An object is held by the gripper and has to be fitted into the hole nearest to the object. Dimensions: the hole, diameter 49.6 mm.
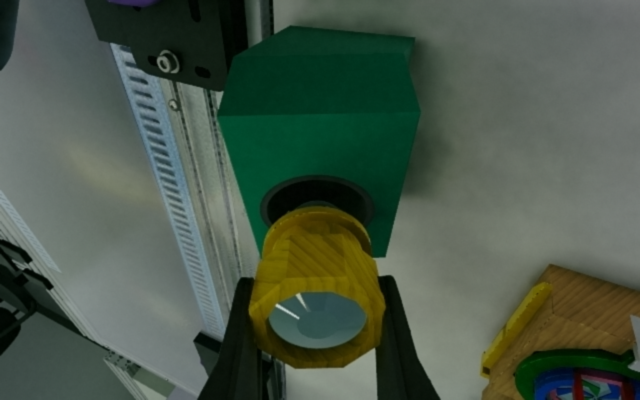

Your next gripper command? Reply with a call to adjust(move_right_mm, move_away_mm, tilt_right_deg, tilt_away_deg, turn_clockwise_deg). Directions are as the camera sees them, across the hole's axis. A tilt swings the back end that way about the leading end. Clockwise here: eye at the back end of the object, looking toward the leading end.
adjust(0.1, 0.0, 0, 21, 0)
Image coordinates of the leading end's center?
x=317, y=223
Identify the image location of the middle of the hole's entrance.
x=317, y=213
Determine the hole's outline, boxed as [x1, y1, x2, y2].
[266, 180, 367, 240]
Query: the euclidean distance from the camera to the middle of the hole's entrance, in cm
17.4 cm
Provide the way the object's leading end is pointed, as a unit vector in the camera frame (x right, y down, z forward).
[-0.01, -0.51, 0.86]
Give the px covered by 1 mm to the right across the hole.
2.0
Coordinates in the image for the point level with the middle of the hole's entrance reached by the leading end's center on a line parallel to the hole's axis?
x=317, y=213
